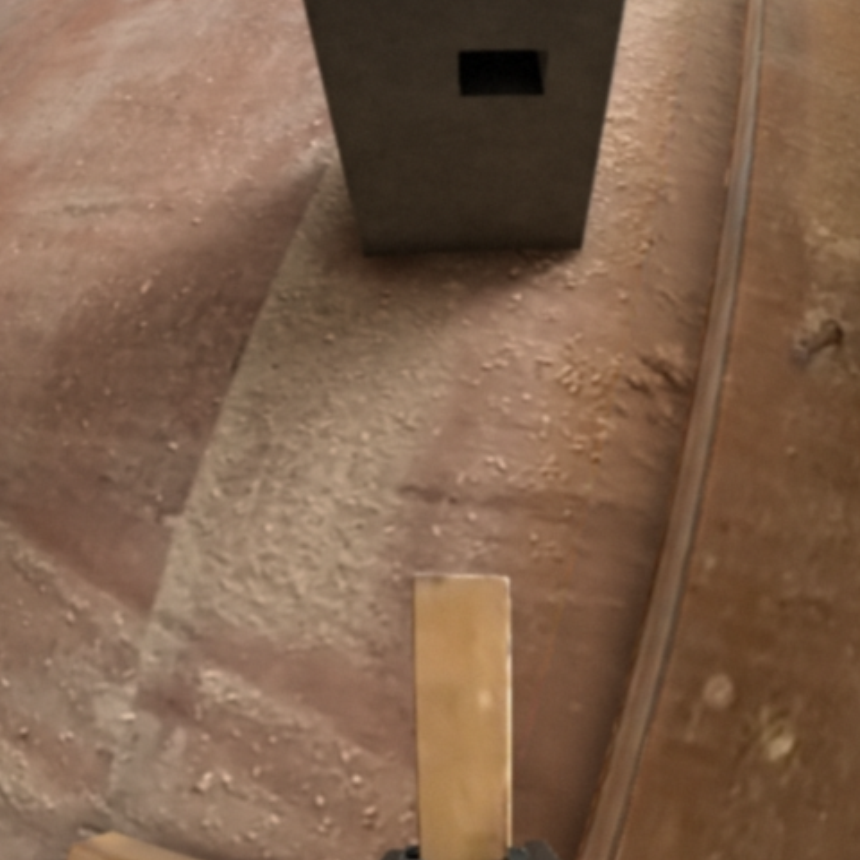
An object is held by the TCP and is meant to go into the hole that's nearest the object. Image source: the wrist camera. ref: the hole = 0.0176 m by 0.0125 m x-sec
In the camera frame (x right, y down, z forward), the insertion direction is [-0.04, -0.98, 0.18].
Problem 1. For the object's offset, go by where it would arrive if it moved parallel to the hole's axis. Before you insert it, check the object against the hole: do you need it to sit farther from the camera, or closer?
Farther
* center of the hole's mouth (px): (502, 73)
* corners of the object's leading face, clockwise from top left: (410, 573), (508, 570), (506, 577), (415, 580)
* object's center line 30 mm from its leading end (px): (465, 804)
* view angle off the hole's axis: 37 deg
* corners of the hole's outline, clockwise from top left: (457, 51), (548, 50), (544, 95), (459, 96)
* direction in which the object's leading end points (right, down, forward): [-0.02, -1.00, 0.08]
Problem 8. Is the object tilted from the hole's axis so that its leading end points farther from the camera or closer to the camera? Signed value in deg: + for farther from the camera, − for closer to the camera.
-6
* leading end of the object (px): (460, 575)
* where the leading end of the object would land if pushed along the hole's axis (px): (443, 63)
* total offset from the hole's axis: 1.19 cm
